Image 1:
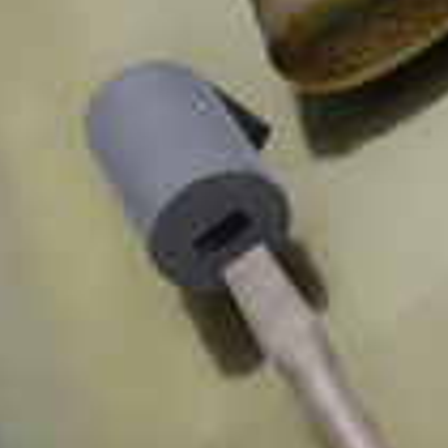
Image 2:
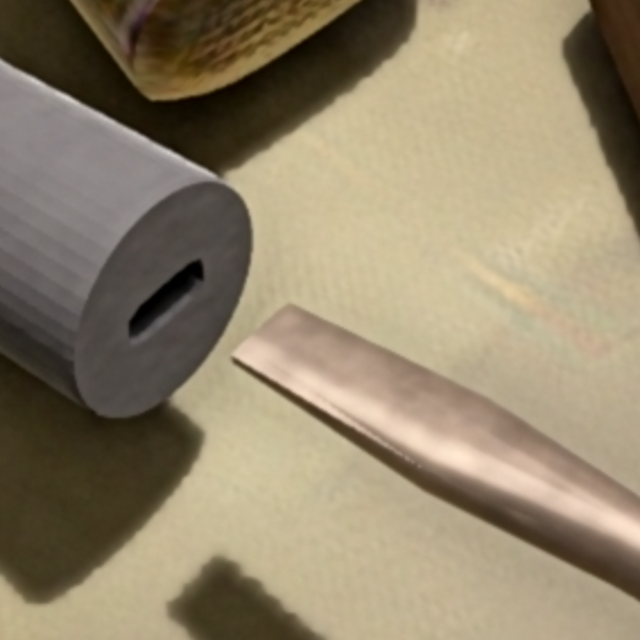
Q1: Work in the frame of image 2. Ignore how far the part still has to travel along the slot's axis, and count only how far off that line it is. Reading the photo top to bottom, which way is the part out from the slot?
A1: Toward the top
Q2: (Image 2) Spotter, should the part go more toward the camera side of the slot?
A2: No
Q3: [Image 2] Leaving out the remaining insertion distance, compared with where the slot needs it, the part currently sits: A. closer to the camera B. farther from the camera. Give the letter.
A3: A
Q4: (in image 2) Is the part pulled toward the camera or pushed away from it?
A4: pulled
